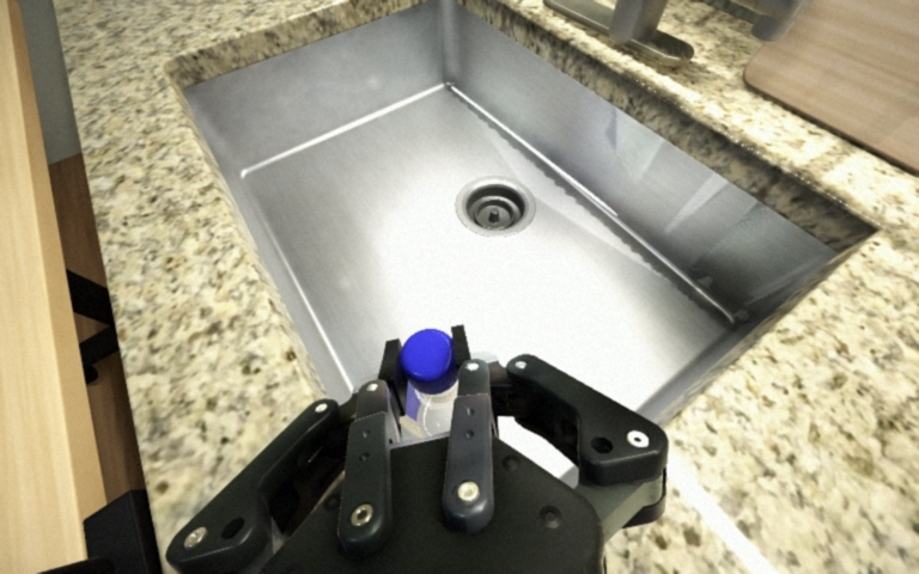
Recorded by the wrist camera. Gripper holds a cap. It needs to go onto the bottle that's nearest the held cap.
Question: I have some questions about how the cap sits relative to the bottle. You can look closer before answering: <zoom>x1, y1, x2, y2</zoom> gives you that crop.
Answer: <zoom>380, 300, 500, 420</zoom>
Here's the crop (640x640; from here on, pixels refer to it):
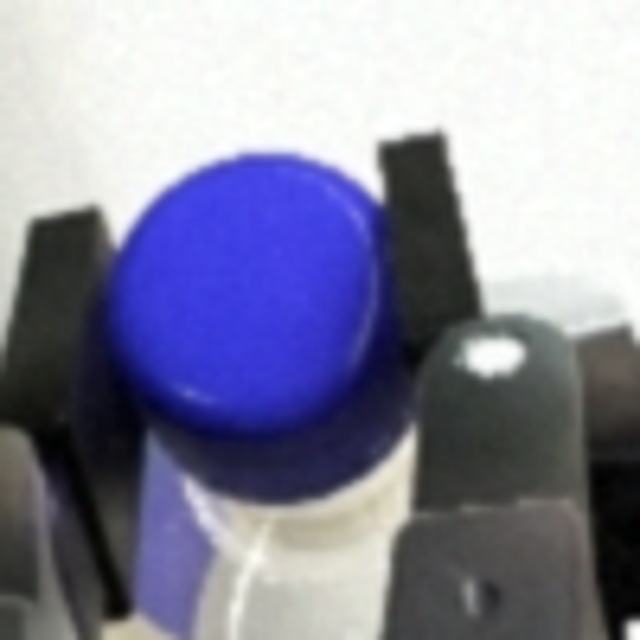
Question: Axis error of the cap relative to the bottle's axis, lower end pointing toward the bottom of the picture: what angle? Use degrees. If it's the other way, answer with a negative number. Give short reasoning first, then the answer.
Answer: Lower end at (286, 359)
10 mm back along its center line: (269, 319)
If it were straight, that would be at (276, 332)
The difference has a component of 13.0 px toward the top of the picture
At about 10.28 px/mm, that's 13.0 / 10.28 = 1.3 mm
Its top leans asin(1.3 / 10) = 7° that way, so its lower end points toward the bottom of the picture
So: 7
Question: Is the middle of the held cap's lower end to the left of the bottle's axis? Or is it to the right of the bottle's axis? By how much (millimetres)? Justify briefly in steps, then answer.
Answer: Lower end at (286, 359), bottle at (304, 394)
Gap along the axis ≈ 7.7 mm
Pushed straight on, it lands at (294, 377)
Its miss has a component of 11.0 px to the left
Scale that way ≈ 9.54 px/mm
Offset = 11.0 / 9.54 = 1.2 mm
So: 1.2 mm left
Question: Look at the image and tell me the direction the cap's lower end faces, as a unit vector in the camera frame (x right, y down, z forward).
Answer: [0.10, 0.58, 0.81]
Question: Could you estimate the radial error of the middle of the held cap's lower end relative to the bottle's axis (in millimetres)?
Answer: 2.1
